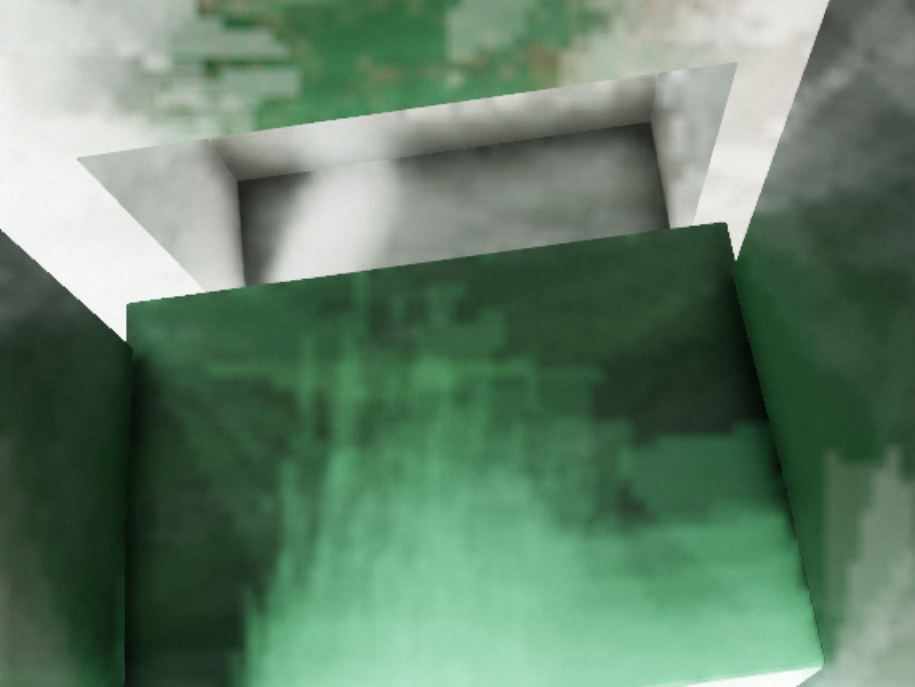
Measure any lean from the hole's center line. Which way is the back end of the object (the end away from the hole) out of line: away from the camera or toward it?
Toward it
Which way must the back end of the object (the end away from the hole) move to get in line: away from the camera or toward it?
Away from the camera
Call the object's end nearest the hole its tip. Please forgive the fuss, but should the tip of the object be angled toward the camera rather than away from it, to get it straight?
Yes
